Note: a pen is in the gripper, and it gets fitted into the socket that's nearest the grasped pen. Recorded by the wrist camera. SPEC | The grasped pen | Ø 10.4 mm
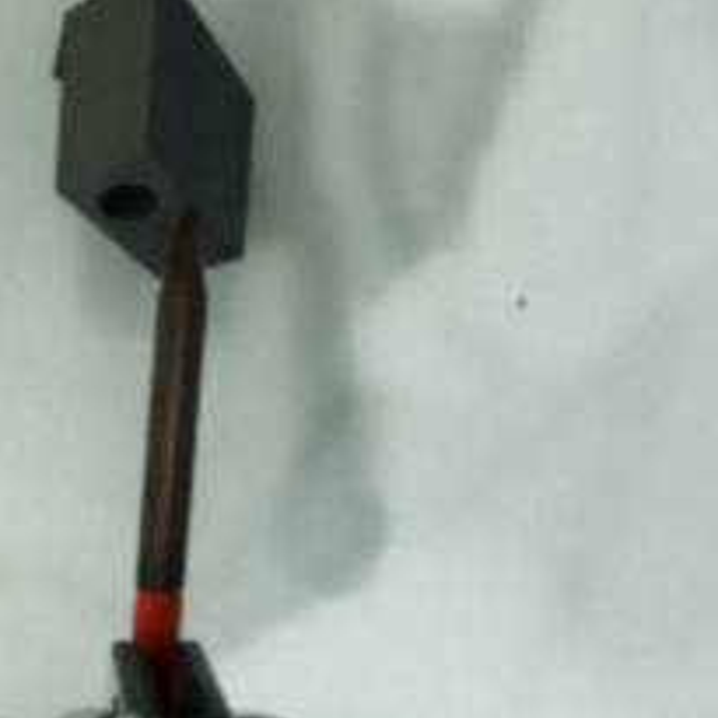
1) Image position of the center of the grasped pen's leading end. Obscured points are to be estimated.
[189, 206]
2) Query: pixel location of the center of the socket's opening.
[128, 202]
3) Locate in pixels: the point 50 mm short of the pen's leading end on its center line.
[168, 471]
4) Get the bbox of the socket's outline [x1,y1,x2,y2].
[98, 184, 157, 220]
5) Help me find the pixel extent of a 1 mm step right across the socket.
5.1
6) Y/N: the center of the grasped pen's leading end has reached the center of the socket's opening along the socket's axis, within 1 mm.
Yes
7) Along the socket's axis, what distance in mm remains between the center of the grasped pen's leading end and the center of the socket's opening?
1 mm
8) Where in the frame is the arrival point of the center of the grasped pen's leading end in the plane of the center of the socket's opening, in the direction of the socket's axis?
[189, 201]
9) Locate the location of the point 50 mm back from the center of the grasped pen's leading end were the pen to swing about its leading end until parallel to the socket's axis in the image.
[171, 465]
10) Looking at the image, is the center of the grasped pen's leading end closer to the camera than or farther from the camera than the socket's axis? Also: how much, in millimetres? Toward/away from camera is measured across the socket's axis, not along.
0 mm
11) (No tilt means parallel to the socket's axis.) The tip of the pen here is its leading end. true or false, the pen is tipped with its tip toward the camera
true
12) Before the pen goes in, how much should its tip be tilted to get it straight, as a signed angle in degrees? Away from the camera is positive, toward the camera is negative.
+7°
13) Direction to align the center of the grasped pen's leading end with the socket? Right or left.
Left
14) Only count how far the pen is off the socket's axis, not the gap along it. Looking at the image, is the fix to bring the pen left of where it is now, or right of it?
The fix is to bring it left.
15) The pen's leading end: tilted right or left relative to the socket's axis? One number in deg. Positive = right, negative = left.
0
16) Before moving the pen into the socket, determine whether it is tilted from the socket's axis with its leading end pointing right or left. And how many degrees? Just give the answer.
0°
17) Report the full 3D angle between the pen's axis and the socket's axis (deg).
7°
